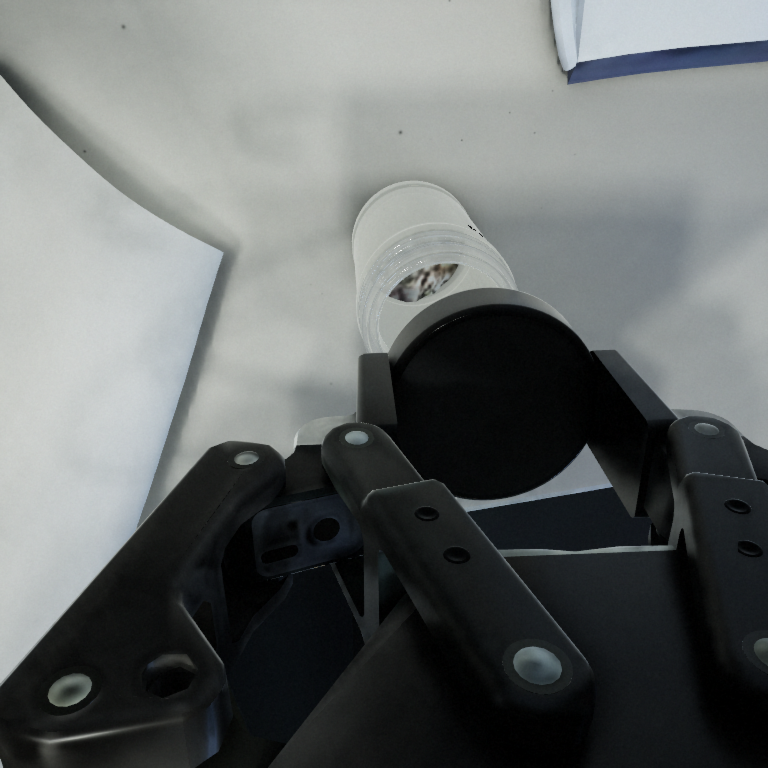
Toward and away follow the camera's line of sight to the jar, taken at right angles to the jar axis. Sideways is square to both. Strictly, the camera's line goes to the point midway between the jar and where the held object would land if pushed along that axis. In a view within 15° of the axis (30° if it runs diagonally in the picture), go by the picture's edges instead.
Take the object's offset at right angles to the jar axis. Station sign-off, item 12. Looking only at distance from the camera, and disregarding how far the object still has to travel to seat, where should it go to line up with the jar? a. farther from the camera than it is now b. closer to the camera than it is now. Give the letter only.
b
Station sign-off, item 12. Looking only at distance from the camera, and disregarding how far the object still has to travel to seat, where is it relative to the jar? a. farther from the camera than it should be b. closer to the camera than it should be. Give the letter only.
a
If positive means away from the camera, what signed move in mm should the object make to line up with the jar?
-5.8 mm
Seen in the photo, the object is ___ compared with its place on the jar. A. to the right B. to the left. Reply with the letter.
A
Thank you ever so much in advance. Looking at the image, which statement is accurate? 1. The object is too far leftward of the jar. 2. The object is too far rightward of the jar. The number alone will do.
2
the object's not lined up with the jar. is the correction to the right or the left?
to the left
